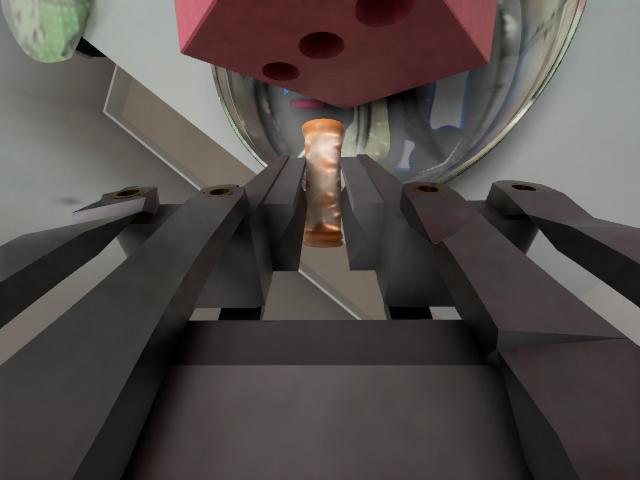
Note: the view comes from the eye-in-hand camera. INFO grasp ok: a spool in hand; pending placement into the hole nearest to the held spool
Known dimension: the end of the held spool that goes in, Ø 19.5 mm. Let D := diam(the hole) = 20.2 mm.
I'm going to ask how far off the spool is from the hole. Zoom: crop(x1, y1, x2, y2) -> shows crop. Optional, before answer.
crop(110, 0, 430, 320)
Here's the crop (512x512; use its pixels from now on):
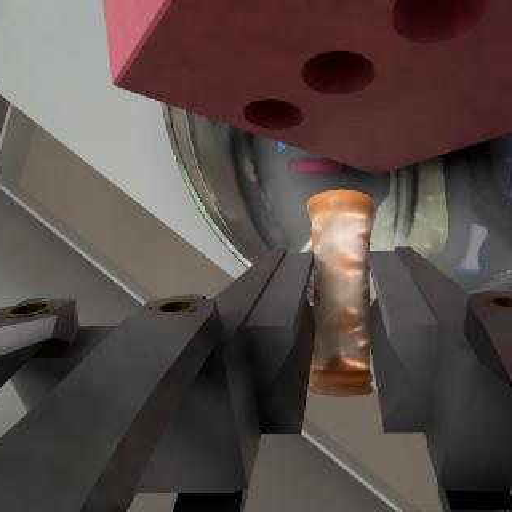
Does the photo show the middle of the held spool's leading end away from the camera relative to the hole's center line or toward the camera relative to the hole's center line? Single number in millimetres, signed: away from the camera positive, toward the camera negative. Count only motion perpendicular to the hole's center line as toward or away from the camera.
-1.8
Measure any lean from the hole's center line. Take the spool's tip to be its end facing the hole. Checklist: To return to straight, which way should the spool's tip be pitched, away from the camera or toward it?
The tip should be pitched 6° toward the camera.
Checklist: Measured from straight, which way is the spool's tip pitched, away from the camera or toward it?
The tip is pitched 6° away from the camera.
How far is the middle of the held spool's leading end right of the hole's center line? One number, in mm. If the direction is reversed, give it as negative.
+0.6
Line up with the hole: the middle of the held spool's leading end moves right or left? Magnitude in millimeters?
left, 0.6 mm
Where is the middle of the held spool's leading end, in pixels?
[341, 202]
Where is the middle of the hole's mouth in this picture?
[338, 74]
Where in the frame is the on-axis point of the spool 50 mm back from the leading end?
[341, 375]
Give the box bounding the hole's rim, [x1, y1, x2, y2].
[301, 51, 375, 94]
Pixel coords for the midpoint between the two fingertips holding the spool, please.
[341, 290]
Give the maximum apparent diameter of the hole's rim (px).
74 px
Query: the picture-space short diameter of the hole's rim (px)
44 px
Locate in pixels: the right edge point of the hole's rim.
[375, 74]
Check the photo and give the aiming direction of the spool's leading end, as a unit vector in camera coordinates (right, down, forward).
[0.00, -0.99, -0.11]
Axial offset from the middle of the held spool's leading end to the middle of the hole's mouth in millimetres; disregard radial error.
32.9 mm
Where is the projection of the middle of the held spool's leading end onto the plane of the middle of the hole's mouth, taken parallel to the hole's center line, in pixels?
[340, 71]
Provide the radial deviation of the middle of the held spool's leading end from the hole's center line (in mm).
1.9 mm
